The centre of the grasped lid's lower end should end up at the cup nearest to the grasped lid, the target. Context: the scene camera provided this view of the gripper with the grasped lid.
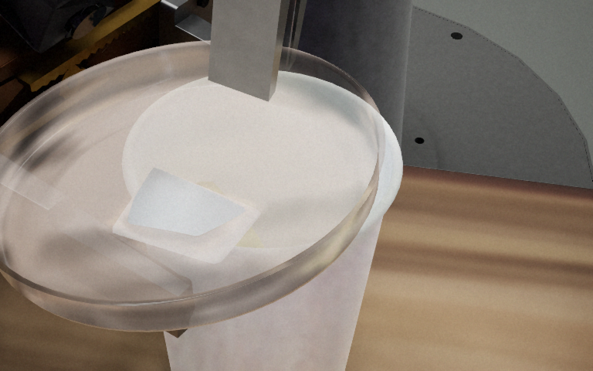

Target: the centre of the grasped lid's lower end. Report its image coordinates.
(184, 192)
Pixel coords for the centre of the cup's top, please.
(263, 152)
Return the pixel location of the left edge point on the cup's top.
(121, 152)
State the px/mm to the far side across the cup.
2.6
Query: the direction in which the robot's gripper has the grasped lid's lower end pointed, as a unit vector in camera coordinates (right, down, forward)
[0.12, 0.77, 0.63]
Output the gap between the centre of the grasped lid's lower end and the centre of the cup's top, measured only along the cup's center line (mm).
14
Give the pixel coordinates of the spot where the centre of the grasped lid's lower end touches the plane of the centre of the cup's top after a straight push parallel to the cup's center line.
(186, 236)
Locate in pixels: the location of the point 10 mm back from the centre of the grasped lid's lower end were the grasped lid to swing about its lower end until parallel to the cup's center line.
(183, 159)
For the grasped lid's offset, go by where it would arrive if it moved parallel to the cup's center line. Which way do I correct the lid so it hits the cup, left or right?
right
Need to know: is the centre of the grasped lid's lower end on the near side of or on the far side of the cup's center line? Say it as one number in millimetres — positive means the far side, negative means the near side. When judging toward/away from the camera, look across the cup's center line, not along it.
-30
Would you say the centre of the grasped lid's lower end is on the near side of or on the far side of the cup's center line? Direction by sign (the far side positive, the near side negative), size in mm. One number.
-30
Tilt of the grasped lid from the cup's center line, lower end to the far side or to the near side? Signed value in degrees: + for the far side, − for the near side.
-4
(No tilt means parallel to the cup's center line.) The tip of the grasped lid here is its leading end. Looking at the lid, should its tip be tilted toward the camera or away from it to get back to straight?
away
